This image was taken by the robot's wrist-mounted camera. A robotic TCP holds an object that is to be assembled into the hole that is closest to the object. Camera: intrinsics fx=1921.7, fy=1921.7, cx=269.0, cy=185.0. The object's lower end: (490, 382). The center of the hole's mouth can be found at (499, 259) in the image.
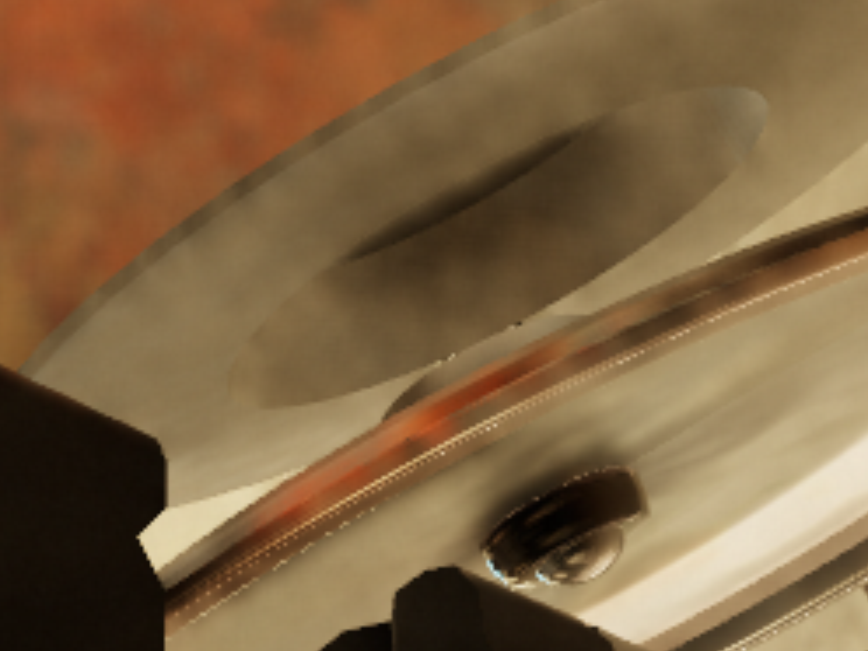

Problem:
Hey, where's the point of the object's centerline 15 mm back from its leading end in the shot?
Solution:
(593, 578)

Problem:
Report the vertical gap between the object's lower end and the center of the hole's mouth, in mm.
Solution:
6.8 mm

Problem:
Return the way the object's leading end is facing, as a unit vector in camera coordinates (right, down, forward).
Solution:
[-0.40, -0.80, 0.44]

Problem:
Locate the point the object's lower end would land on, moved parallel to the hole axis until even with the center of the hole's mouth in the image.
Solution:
(444, 298)

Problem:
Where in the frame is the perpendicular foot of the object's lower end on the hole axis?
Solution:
(547, 344)

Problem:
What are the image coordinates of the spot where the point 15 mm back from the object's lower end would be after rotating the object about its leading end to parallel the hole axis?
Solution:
(597, 580)

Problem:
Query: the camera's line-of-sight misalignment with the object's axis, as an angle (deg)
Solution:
72°

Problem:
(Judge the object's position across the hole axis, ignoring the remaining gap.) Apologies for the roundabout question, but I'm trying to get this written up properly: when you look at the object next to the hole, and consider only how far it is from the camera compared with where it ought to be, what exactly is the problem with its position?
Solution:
It's too far from the camera

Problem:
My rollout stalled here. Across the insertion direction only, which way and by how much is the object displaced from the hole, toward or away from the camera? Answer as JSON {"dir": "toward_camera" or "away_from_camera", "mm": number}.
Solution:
{"dir": "away_from_camera", "mm": 2.3}

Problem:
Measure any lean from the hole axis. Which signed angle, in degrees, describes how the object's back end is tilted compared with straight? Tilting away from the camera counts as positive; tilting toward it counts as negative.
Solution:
-7°

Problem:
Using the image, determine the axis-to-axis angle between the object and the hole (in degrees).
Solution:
7°
